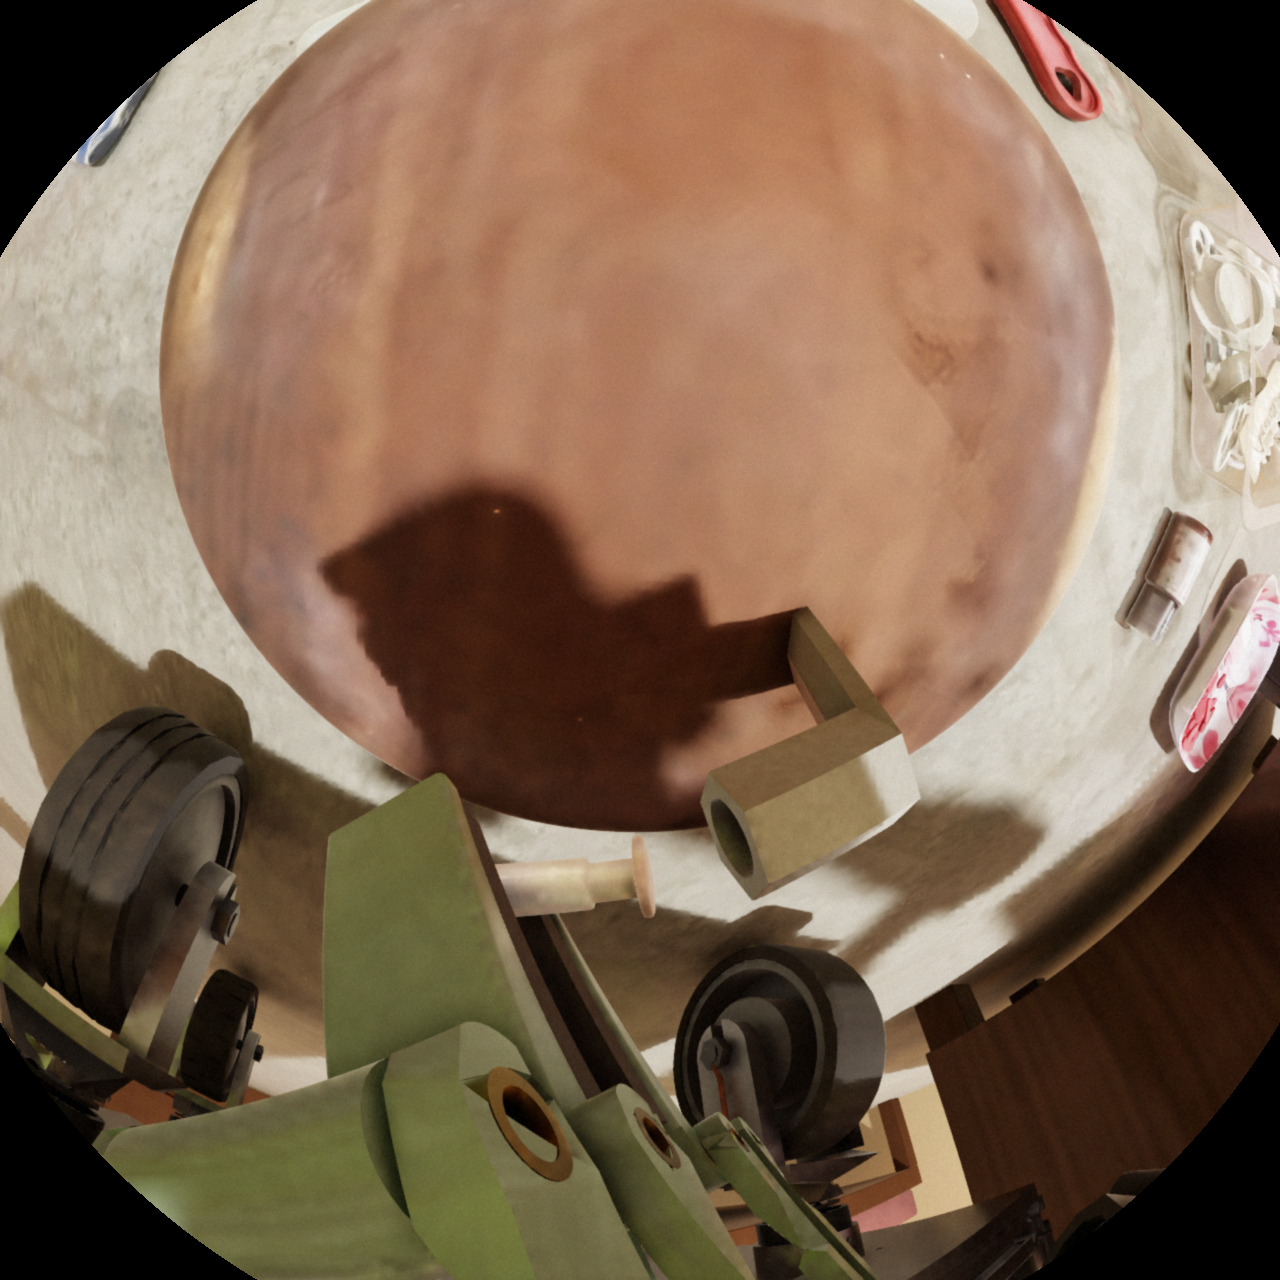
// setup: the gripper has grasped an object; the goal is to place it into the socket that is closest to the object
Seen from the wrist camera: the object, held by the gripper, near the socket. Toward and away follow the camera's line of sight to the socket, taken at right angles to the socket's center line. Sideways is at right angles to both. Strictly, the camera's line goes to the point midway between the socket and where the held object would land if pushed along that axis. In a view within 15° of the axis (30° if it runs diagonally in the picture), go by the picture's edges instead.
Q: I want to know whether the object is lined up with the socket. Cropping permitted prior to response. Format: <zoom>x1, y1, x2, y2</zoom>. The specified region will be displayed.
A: <zoom>430, 660, 830, 1060</zoom>
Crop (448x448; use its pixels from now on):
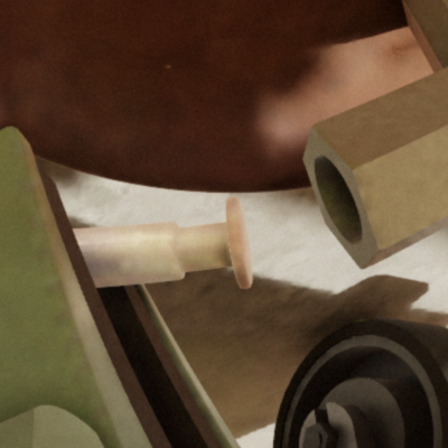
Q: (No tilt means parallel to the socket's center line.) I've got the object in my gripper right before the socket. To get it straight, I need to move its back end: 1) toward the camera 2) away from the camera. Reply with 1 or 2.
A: 1
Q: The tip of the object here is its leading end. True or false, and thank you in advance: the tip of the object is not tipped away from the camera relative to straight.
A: True
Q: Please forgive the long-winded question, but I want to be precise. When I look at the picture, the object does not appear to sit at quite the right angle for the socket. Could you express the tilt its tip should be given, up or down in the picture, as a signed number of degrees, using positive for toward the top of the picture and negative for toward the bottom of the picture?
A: +13.4°
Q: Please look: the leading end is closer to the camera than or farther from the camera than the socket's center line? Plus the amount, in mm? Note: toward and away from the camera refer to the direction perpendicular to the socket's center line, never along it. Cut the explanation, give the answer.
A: 2 mm closer
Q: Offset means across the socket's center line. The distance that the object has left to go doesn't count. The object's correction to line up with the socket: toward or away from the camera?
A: Away
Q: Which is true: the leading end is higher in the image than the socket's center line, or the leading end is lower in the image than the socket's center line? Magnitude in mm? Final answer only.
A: 1 mm lower
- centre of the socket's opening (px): (337, 200)
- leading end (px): (248, 241)
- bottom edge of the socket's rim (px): (356, 245)
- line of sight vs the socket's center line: 73.2 degrees
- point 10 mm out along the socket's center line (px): (276, 226)
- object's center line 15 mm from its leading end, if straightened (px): (147, 277)
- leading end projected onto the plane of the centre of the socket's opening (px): (342, 201)
